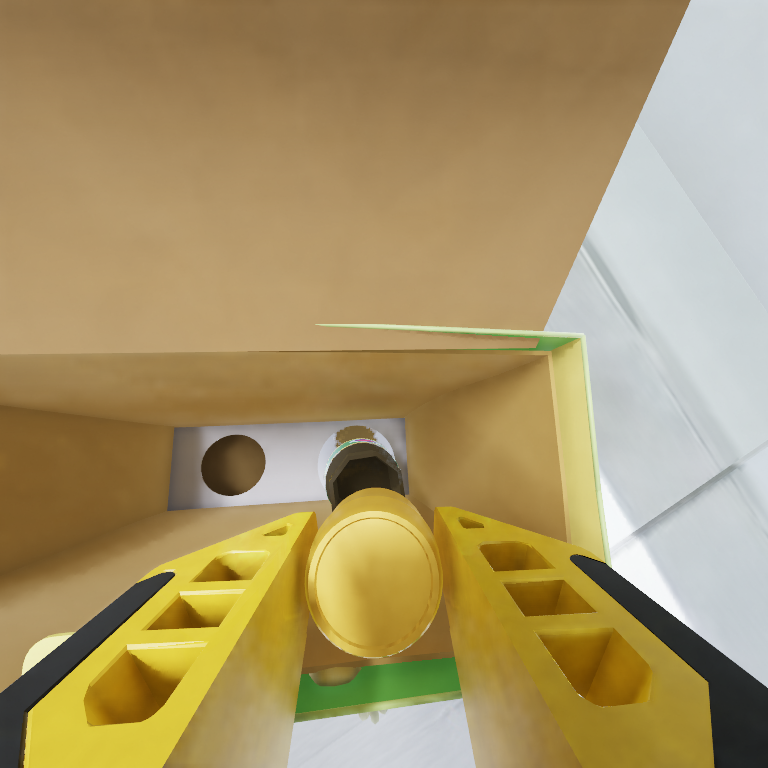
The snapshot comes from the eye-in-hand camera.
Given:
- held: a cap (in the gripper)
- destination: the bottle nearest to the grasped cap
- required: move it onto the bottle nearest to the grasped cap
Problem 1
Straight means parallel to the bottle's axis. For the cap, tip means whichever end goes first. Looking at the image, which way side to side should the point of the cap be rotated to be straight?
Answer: Left

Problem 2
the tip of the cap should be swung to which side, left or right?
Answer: left

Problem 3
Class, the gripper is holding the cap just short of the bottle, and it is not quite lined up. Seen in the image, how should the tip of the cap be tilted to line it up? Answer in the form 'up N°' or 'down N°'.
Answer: up 2°

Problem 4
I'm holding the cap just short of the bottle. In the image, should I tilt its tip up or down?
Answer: Up

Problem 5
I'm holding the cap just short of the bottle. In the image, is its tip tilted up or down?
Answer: Down

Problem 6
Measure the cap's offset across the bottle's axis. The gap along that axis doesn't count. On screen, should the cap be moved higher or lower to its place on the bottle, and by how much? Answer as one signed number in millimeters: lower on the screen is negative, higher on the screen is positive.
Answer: +14.8 mm

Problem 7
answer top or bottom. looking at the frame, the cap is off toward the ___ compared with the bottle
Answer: bottom

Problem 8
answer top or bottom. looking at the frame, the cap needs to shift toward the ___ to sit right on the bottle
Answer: top

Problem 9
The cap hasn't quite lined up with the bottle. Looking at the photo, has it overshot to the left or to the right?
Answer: It has overshot to the right.
